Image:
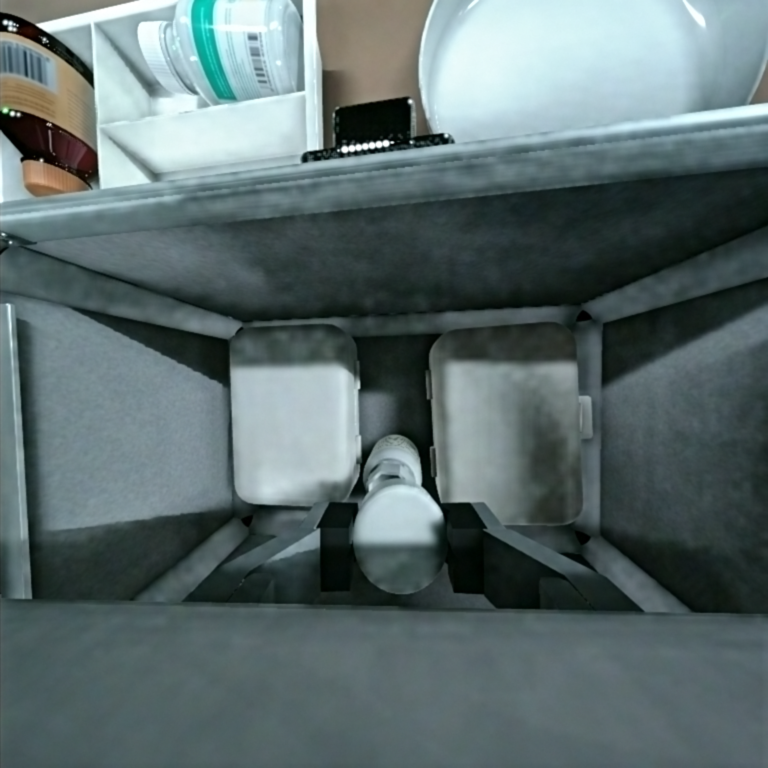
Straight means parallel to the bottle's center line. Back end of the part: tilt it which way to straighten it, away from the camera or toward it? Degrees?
Away from the camera, 16°
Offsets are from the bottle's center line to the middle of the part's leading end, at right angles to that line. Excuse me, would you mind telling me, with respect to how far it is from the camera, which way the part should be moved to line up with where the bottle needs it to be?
Farther from the camera
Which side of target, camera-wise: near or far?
Near.
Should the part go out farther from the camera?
Yes
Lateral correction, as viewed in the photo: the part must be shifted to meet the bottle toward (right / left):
Left
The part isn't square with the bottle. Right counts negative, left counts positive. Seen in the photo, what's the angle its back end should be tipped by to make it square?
4°
